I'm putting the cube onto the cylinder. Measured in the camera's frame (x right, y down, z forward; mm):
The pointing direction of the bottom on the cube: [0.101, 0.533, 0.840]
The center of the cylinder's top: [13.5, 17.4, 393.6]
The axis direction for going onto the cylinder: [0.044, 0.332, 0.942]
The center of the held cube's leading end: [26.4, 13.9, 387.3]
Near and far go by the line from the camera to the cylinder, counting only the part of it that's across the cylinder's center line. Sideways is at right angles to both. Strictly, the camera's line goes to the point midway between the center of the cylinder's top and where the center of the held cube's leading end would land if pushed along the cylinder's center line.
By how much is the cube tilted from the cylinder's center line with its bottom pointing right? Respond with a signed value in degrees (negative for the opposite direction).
4
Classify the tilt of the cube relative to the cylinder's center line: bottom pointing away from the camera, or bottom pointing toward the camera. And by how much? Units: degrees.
13° toward
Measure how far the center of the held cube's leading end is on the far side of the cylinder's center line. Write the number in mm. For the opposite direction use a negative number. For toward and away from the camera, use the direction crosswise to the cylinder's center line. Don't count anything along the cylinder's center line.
1.6
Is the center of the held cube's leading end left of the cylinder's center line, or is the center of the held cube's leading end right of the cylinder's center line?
Right
